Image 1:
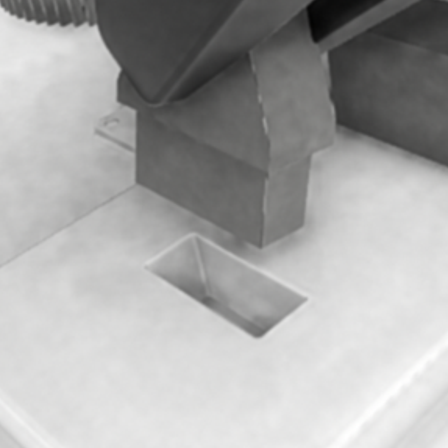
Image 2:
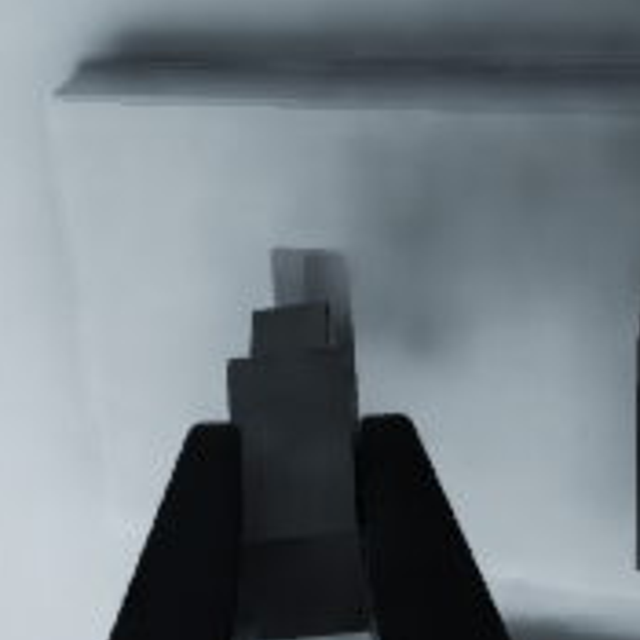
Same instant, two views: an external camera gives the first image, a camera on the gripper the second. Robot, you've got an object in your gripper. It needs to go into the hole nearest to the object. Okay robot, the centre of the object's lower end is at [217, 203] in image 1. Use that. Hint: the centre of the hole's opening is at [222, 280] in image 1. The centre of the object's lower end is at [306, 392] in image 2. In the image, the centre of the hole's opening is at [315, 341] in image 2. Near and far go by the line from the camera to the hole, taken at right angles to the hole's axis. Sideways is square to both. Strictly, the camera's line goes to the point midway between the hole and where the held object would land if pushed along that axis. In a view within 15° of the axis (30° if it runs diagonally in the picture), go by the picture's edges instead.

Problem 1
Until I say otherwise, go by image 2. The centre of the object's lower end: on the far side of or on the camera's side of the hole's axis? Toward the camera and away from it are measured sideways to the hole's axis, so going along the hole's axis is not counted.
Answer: camera's side
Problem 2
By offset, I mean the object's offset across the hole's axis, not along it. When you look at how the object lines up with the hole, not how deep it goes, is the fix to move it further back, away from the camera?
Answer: Yes
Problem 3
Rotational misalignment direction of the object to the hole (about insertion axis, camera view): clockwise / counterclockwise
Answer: counterclockwise
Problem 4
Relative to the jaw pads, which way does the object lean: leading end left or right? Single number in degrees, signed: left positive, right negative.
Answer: -0.1
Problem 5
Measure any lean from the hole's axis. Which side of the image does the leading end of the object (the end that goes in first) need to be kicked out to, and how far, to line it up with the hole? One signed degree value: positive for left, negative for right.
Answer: -14.6°
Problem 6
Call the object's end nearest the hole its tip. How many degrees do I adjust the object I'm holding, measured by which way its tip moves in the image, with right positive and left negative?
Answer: 14.6°
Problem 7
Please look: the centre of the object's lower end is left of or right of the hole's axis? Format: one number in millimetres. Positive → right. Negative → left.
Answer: +1.4
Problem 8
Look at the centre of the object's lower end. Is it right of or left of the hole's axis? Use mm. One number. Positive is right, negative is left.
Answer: +1.4
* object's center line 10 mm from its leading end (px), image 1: [222, 117]
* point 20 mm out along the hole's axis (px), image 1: [187, 128]
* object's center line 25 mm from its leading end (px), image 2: [307, 582]
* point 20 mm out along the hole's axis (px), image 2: [257, 456]
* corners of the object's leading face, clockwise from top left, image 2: [251, 310], [327, 300], [358, 471], [287, 480]
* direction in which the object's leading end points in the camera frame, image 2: [0.05, -0.43, 0.90]
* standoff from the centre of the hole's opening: 9.6 mm
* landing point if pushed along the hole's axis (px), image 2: [332, 340]
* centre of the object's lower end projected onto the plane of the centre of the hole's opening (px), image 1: [232, 272]
